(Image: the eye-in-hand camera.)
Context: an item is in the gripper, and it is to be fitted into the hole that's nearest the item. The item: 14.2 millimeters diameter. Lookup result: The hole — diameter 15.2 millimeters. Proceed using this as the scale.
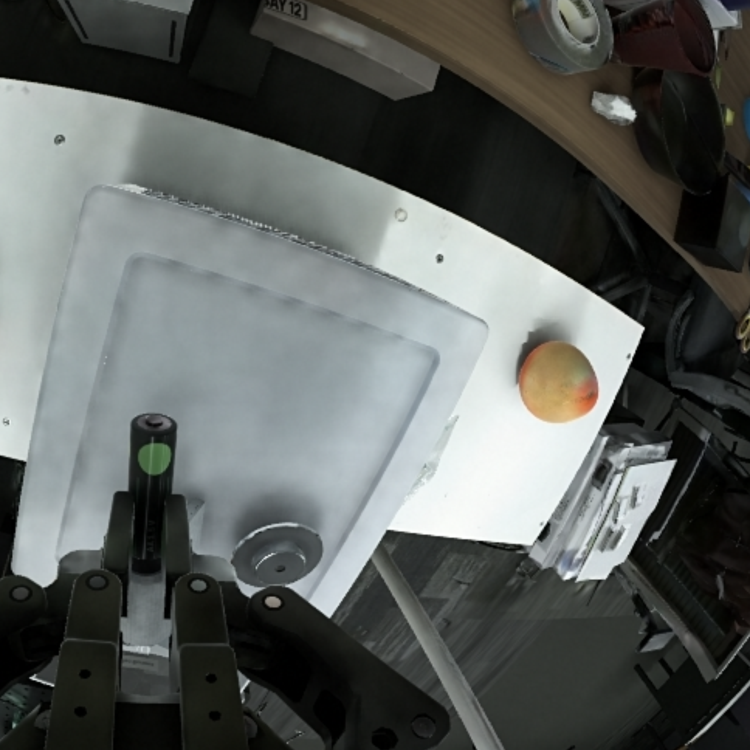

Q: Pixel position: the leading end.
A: (146, 547)
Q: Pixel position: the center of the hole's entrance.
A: (145, 560)
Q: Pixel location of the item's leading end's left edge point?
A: (126, 546)
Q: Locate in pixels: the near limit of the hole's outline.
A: (144, 574)
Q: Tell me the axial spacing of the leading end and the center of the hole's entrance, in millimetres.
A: 13.6 mm
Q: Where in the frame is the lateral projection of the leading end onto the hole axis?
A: (147, 532)
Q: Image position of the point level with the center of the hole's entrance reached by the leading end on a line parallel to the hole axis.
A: (145, 574)
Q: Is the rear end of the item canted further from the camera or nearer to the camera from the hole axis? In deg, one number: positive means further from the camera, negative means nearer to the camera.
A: 0
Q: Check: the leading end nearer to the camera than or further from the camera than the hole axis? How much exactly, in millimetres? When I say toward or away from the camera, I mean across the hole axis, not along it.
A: nearer, 8.1 mm
